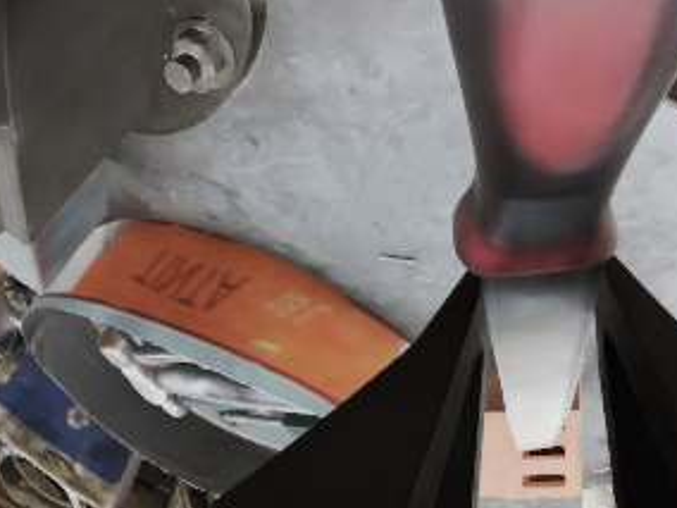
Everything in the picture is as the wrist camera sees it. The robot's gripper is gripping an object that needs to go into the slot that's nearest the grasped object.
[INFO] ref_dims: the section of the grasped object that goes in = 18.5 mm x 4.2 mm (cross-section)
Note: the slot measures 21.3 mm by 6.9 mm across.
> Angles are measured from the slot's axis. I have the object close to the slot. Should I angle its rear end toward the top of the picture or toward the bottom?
Bottom
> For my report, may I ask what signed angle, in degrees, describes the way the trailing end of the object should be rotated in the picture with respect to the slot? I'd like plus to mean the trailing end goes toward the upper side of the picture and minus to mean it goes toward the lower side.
-13°
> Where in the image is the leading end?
(534, 445)
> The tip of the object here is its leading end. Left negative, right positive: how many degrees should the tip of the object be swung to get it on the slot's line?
7°
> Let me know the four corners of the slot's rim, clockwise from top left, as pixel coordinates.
(522, 446), (564, 445), (565, 458), (522, 459)
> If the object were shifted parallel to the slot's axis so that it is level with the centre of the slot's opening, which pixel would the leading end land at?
(538, 444)
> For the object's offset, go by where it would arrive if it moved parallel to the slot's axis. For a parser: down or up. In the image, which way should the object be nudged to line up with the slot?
down
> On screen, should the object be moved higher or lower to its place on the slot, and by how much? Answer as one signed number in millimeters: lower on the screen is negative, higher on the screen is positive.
-4.6 mm
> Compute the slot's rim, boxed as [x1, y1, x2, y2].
[522, 445, 565, 459]
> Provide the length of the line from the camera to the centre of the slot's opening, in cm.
30.1 cm
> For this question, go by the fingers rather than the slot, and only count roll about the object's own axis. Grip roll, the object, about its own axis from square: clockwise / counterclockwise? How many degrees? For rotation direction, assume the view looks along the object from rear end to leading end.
Counterclockwise, 8 degrees
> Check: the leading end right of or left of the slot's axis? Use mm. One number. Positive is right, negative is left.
-2.6
